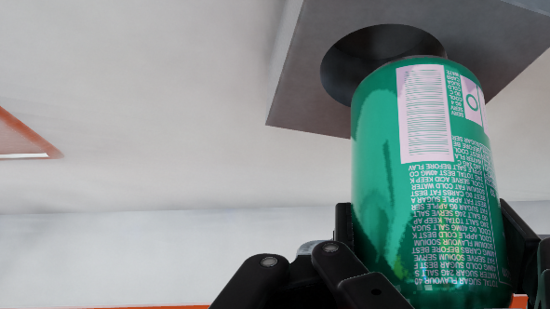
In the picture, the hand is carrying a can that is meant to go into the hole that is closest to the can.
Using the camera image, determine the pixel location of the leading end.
[414, 91]
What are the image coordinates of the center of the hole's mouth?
[382, 73]
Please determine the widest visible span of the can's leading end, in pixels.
110
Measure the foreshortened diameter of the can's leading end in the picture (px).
66
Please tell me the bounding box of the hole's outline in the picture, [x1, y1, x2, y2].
[319, 23, 447, 111]
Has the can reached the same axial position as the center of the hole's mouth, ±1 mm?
no
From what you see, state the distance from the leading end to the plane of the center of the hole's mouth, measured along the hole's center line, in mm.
9.4
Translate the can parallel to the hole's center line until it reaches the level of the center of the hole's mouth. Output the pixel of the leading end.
[412, 74]
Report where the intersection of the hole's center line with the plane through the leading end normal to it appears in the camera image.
[384, 90]
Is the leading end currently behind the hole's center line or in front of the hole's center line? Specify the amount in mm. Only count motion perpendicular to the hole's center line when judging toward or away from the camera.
3.3 mm behind
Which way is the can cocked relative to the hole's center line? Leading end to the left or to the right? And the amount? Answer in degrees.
2° right
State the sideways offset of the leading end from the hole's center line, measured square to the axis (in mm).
13.6
